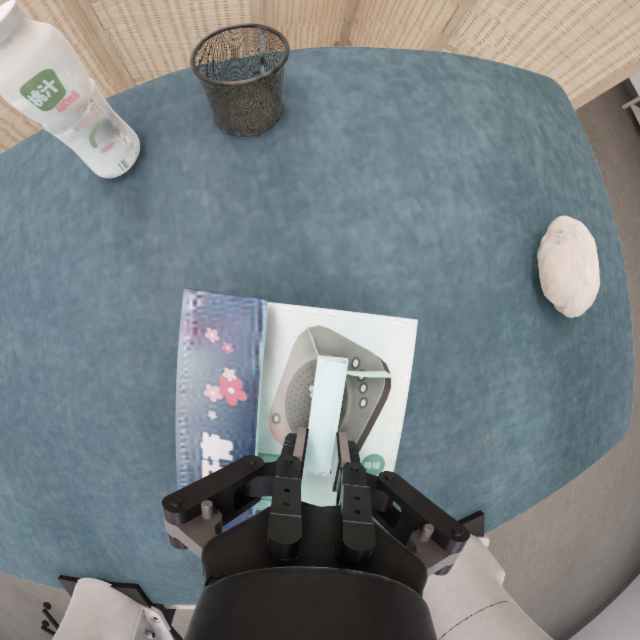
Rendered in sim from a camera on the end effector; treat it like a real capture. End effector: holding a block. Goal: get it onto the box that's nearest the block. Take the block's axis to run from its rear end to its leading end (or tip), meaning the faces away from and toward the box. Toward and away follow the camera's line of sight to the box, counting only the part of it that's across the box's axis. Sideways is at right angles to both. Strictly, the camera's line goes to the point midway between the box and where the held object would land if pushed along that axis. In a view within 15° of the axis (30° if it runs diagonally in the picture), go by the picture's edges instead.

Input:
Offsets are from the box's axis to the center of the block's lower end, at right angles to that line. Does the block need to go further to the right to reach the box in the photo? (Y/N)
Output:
Y
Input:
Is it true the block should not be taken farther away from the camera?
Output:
No
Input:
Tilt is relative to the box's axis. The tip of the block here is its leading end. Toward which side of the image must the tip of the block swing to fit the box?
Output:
Left
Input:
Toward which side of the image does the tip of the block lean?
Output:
Right
